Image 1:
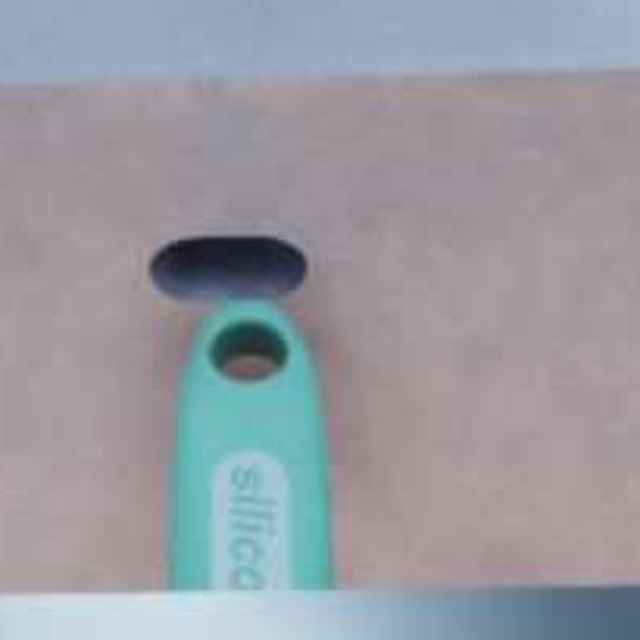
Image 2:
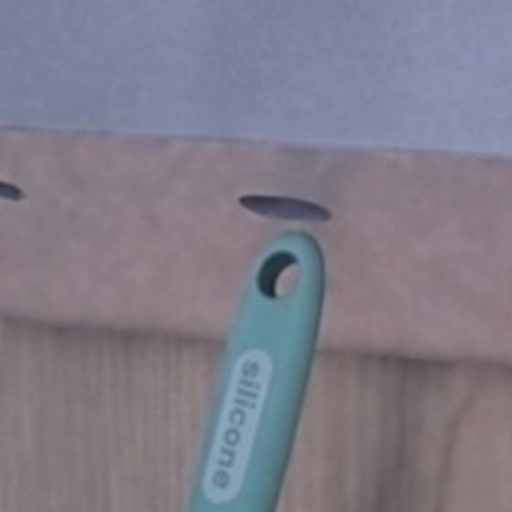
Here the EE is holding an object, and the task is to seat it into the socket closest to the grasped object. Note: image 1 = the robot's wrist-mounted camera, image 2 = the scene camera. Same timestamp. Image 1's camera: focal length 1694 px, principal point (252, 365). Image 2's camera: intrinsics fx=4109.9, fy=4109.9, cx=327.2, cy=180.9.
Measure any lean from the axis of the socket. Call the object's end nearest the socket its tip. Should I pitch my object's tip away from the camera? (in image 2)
Yes.
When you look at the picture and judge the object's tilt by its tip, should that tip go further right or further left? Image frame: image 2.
The tip should go further right.
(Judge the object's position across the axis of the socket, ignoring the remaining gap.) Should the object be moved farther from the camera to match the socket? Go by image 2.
No
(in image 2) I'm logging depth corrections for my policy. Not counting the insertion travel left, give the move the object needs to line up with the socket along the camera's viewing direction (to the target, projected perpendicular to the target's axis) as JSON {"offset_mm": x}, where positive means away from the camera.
{"offset_mm": -1}
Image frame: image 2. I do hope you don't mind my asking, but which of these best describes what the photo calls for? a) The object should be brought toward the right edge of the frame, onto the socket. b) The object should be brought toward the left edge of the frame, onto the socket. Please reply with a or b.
b
